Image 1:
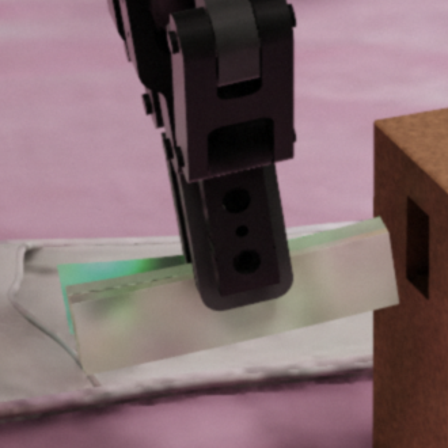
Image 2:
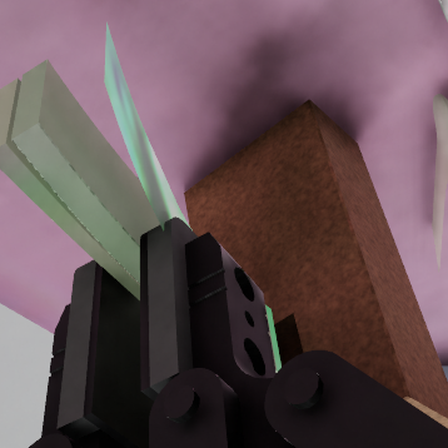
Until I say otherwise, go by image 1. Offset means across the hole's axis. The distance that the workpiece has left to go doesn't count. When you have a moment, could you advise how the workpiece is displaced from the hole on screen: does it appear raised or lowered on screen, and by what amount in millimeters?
Lowered, 2 mm
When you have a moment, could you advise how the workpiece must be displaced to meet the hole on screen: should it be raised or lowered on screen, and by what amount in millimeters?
Raised, 2 mm
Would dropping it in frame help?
No
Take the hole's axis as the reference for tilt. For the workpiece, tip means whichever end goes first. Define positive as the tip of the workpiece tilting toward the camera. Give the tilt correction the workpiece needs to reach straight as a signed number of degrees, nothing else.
-13.1
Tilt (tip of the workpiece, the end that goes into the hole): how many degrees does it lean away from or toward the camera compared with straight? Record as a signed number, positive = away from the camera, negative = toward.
-13.1°
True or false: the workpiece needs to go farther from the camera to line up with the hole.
False
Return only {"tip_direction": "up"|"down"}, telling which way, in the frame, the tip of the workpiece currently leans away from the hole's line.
{"tip_direction": "up"}
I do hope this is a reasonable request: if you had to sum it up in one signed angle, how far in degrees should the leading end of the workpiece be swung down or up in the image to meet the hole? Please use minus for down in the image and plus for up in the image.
-2.0°
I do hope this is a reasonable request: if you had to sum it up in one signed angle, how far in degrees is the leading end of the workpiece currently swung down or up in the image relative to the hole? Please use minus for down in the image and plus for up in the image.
+2.0°
